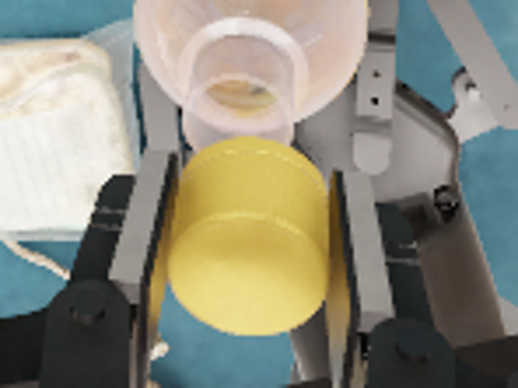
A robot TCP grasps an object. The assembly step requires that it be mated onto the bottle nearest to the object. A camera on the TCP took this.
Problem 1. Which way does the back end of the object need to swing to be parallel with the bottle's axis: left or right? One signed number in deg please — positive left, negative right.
0
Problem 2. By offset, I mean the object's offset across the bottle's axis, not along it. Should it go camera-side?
Yes.
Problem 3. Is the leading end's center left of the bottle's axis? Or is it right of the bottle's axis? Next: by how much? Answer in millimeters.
right, 4 mm
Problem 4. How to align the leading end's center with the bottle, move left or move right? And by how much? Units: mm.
left, 4 mm
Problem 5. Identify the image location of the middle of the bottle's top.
(237, 123)
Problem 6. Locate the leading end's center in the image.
(252, 198)
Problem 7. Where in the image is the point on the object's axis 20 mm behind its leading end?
(246, 279)
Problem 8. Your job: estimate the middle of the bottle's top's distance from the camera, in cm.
19.9 cm
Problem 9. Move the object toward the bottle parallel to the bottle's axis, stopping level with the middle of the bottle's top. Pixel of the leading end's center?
(255, 141)
